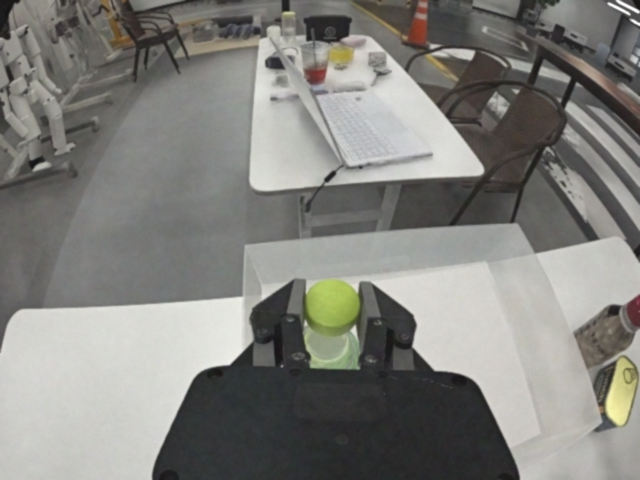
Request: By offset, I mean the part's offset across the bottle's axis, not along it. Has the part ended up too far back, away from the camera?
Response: Yes
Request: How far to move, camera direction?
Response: 3 mm toward the camera.
